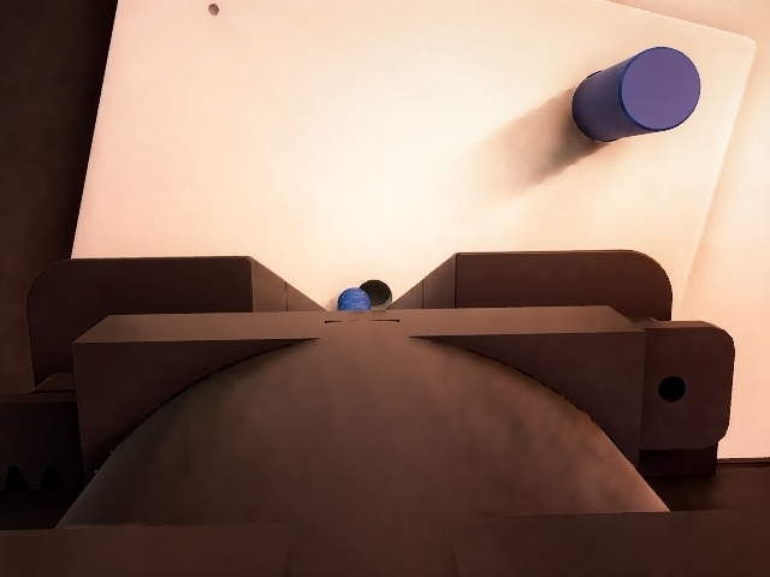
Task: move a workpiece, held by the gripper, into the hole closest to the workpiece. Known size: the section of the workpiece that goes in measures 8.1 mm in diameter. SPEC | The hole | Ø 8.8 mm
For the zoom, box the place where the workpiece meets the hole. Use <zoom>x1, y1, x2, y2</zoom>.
<zoom>290, 230, 420, 360</zoom>
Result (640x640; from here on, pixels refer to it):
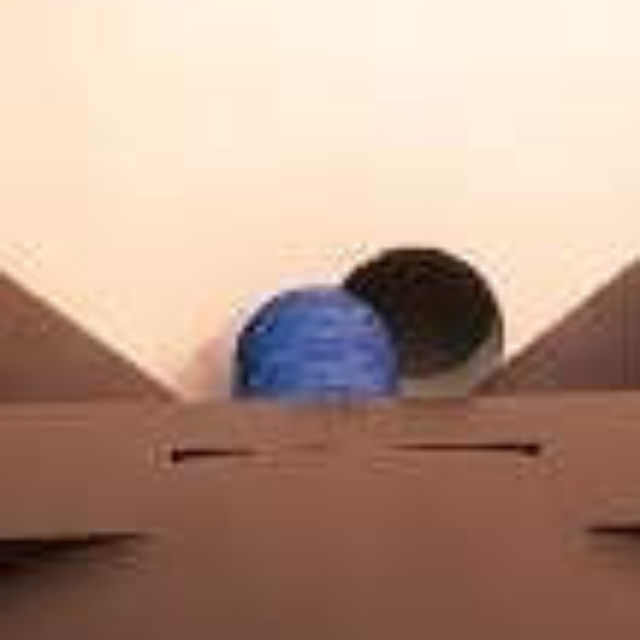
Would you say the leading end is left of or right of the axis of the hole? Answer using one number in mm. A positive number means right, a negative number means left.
-5
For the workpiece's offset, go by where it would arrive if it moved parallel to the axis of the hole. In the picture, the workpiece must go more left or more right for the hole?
More right
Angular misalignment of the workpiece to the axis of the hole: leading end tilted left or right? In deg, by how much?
3 degrees left
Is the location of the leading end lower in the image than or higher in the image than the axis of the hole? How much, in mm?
1 mm lower
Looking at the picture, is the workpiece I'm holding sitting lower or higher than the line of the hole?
lower
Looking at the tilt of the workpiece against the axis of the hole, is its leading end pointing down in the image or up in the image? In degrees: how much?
11 degrees up
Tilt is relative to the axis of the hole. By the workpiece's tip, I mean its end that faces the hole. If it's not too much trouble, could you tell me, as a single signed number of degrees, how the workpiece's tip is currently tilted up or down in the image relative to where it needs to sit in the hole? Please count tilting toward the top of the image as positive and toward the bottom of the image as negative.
+11°
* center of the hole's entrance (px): (413, 336)
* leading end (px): (314, 362)
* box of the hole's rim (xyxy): [326, 250, 501, 423]
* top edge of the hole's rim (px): (413, 248)
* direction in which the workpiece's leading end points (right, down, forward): [-0.06, -0.33, 0.94]
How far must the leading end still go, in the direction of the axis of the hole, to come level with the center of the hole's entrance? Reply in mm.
Hard to tell from nearly end-on: roughly 0 to 7 mm. A side view would help.
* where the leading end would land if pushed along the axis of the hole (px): (315, 356)
